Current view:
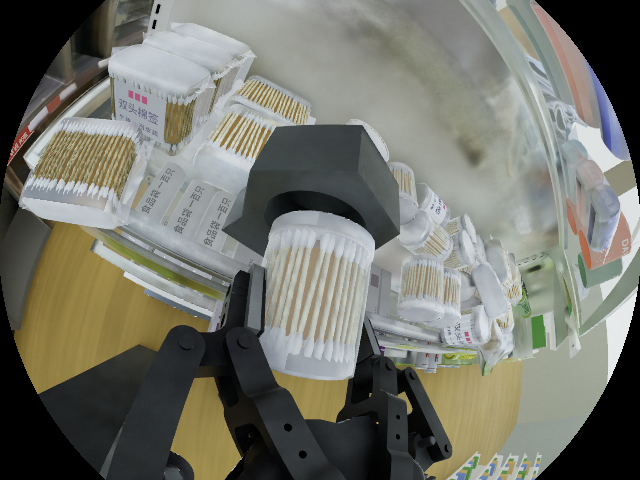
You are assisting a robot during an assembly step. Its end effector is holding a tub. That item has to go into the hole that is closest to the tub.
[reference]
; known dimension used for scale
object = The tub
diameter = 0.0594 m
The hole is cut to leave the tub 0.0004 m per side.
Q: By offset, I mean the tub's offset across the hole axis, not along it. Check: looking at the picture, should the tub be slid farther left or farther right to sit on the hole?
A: Farther left
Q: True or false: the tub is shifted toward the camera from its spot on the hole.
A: False
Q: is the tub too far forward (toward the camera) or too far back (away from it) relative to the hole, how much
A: too far back, 2.6 mm
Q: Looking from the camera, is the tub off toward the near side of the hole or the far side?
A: Far side
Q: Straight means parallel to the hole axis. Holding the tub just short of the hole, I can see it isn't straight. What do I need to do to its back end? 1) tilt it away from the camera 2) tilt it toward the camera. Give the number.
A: 2
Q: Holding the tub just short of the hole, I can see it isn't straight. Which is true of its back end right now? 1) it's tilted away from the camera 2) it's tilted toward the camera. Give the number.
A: 1
